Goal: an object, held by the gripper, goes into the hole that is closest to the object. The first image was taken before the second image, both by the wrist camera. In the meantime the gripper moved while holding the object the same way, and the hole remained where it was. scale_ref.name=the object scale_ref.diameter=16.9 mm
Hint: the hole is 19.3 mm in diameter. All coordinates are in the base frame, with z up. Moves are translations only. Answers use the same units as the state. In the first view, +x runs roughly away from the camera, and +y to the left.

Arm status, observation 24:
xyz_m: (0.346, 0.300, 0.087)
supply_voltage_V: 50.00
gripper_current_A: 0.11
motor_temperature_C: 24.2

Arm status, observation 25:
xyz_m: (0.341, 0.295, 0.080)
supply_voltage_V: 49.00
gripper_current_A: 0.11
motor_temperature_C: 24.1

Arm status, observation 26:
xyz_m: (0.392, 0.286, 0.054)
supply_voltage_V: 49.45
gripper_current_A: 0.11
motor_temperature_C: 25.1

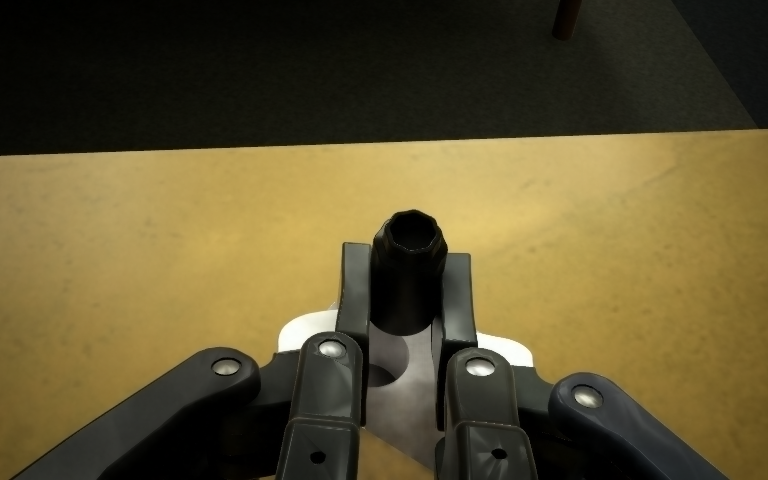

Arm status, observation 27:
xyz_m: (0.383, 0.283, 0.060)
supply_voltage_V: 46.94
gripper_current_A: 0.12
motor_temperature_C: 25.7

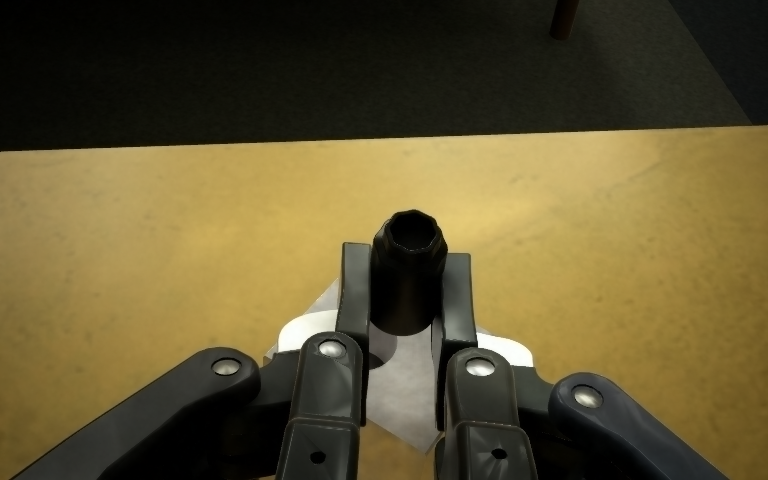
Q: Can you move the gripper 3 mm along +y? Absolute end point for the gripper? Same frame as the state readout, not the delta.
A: (0.383, 0.286, 0.060)
